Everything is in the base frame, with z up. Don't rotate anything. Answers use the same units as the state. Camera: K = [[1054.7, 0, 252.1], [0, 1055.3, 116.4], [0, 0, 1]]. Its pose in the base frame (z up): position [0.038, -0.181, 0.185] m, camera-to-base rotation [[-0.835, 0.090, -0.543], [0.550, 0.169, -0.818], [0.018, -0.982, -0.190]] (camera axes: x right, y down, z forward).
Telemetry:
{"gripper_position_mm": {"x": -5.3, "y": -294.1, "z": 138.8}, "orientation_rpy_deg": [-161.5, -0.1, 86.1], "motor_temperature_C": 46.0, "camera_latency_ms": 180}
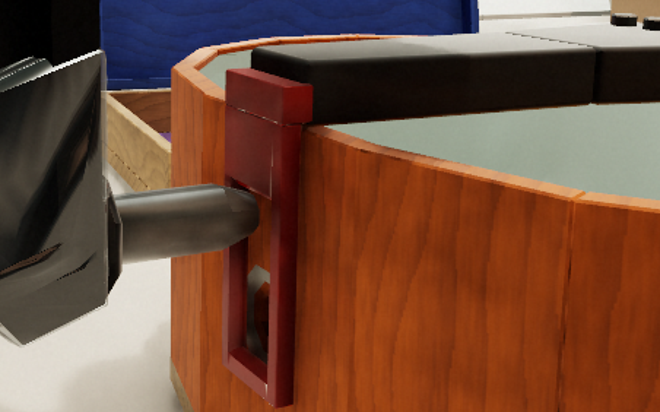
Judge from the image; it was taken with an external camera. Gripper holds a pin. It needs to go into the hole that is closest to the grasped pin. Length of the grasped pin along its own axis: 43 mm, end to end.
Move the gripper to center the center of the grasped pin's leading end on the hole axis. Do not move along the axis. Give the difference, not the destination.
{"x": -0.3, "y": -3.7, "z": -10.5}
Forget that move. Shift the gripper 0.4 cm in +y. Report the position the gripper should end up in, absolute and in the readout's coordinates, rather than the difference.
{"x": -5.3, "y": -290.1, "z": 138.8}
